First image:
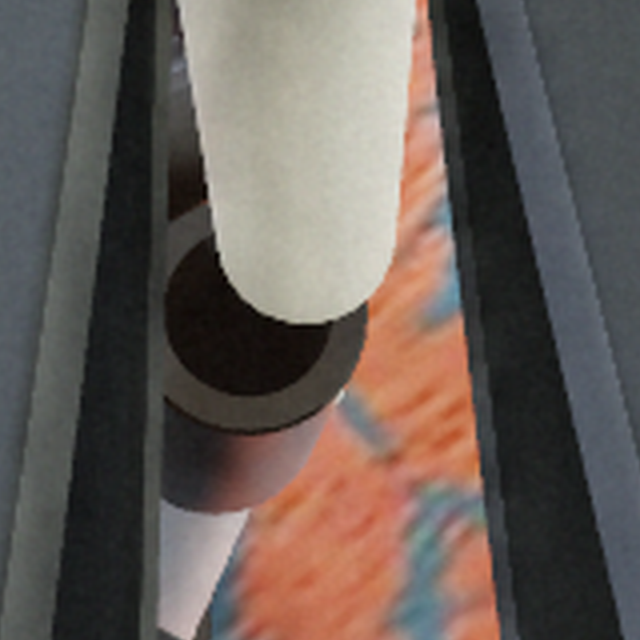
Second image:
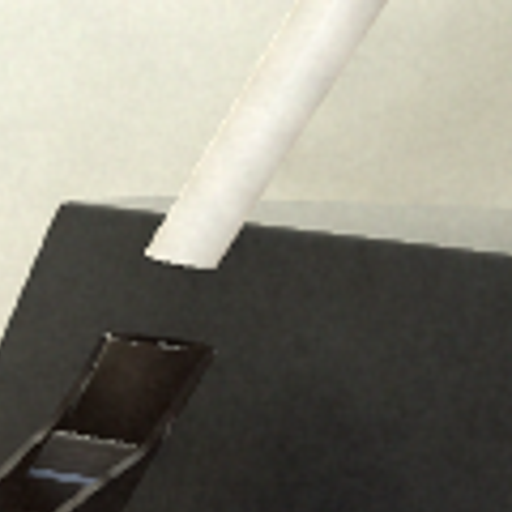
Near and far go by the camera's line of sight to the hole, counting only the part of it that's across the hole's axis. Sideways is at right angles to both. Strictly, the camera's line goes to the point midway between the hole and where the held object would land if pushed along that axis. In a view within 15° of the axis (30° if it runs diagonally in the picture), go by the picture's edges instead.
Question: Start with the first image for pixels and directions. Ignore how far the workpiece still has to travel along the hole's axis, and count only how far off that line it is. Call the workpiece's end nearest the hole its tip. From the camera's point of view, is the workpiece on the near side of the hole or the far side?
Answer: The far side.
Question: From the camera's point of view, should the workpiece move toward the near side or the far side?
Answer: Toward the near side.
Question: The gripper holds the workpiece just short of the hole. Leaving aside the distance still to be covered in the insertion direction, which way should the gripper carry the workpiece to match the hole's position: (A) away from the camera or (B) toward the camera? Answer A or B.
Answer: B
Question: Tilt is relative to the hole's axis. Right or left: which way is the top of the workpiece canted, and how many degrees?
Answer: Left, 5 degrees
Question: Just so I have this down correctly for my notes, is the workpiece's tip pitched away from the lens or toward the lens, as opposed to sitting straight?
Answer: Away
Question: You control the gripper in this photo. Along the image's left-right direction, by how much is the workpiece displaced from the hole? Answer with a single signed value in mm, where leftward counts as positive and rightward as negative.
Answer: -2.5 mm
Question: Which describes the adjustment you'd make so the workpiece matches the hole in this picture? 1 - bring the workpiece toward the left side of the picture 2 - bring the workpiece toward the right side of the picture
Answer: 1
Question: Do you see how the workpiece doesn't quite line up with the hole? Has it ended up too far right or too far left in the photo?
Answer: It's ended up too far right.
